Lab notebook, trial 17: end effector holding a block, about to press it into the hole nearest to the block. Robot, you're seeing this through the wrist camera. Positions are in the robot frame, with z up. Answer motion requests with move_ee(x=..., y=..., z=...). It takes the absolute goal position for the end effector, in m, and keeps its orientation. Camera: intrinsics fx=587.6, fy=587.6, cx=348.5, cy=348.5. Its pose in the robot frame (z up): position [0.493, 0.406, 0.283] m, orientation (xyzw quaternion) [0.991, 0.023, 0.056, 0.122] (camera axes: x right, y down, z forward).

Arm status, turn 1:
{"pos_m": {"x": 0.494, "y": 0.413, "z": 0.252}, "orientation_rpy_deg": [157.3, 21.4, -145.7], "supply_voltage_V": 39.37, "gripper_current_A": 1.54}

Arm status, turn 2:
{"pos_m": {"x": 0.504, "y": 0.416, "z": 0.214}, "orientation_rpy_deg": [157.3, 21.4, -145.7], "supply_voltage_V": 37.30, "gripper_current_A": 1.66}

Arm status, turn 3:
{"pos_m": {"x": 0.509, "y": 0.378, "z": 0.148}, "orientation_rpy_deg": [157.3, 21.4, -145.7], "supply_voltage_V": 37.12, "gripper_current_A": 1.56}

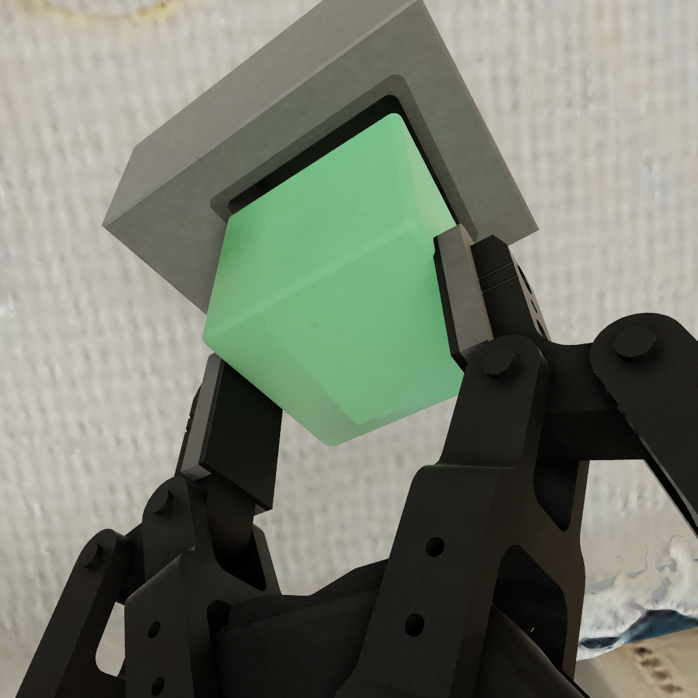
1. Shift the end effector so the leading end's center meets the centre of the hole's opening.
move_ee(x=0.509, y=0.382, z=0.141)
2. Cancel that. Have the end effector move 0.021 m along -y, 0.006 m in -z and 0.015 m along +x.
move_ee(x=0.524, y=0.357, z=0.142)
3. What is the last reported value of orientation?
[157.3, 21.4, -145.7]
